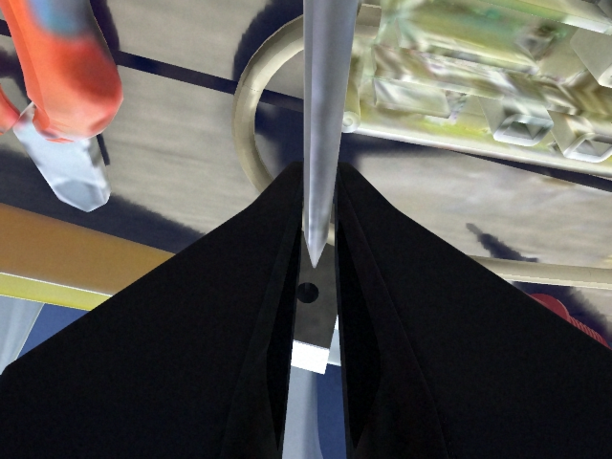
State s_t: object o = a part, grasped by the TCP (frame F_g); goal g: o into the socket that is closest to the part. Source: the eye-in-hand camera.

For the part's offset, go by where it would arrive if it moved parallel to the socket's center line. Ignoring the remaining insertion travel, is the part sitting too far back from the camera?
Yes.
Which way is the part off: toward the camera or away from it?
Away from the camera, 2.8 mm.
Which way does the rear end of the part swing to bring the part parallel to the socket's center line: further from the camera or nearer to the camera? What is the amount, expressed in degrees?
1° further
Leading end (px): [314, 266]
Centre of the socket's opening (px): [307, 292]
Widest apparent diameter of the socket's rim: 23 px
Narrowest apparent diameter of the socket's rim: 21 px
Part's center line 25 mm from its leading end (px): [316, 225]
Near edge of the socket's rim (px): [306, 303]
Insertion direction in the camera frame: [-0.02, 0.58, 0.81]
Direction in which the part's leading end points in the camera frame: [-0.01, 0.57, 0.82]
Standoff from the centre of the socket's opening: 14.7 mm
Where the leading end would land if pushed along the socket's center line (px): [312, 286]
